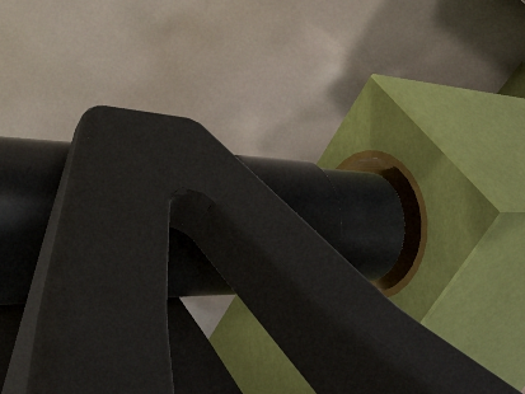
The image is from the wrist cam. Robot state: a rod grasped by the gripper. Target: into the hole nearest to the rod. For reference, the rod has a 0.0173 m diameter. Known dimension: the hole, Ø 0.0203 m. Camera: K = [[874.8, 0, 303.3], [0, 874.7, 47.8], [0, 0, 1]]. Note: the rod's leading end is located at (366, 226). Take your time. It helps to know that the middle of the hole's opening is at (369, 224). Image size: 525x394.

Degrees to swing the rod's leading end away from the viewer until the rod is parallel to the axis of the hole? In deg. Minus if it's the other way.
+4
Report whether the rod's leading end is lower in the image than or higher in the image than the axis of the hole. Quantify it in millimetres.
0 mm
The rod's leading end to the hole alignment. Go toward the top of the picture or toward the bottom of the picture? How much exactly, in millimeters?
0 mm
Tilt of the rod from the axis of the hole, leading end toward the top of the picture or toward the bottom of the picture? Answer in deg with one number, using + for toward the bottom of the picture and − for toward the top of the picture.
+1
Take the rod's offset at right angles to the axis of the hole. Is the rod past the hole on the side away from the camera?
No
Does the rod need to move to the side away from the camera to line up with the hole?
Yes
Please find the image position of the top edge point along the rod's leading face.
(366, 171)
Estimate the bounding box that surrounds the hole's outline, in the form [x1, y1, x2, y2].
[323, 157, 421, 291]
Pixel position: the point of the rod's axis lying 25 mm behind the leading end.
(221, 223)
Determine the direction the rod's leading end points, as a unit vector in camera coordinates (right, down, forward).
[0.77, 0.14, 0.62]
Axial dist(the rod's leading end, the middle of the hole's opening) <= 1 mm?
No
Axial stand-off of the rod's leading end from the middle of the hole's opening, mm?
8 mm
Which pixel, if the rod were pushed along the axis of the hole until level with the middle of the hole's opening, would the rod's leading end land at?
(402, 225)
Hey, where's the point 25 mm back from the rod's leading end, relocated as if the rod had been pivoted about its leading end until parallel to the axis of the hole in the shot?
(231, 227)
